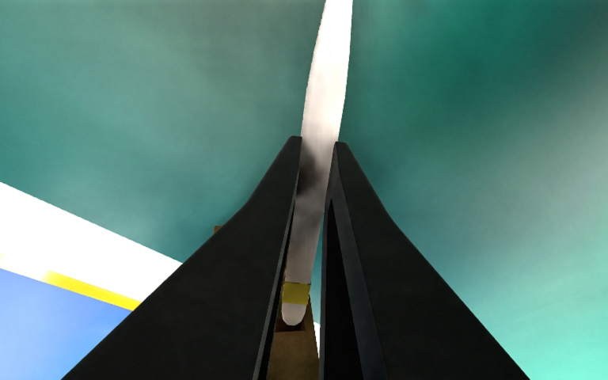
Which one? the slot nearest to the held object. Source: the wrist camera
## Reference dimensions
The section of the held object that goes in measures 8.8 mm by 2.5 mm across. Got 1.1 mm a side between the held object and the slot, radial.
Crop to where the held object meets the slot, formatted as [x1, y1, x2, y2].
[230, 250, 340, 360]
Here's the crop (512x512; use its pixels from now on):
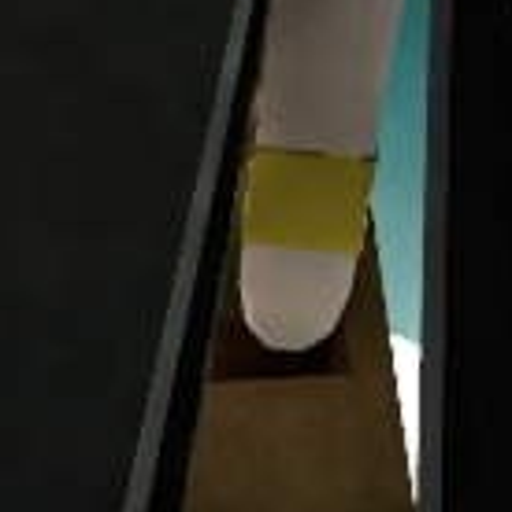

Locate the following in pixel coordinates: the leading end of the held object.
(287, 338)

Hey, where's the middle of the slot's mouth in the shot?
(274, 348)

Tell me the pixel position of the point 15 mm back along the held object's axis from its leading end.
(307, 185)

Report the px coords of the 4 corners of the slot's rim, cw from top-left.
(199, 321), (342, 314), (349, 374), (202, 382)

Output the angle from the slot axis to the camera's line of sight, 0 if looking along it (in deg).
27.3

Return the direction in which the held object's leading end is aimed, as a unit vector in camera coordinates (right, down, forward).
[-0.11, 0.90, 0.42]

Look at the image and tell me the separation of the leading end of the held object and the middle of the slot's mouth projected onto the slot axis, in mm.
1.5

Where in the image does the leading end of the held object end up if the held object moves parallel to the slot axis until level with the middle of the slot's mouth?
(285, 348)

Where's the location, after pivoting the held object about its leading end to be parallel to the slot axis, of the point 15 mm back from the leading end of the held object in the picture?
(308, 232)

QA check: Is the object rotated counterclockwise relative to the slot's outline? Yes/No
No

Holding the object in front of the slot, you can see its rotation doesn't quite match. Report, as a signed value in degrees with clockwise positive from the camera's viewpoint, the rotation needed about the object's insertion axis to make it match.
-9.0 degrees

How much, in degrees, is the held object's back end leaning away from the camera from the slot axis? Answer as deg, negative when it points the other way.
15.4

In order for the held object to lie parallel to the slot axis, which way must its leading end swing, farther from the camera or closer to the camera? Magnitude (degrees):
15.4° farther

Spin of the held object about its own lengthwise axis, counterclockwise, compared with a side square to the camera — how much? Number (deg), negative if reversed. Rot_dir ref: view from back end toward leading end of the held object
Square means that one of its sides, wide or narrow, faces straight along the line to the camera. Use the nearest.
3.6
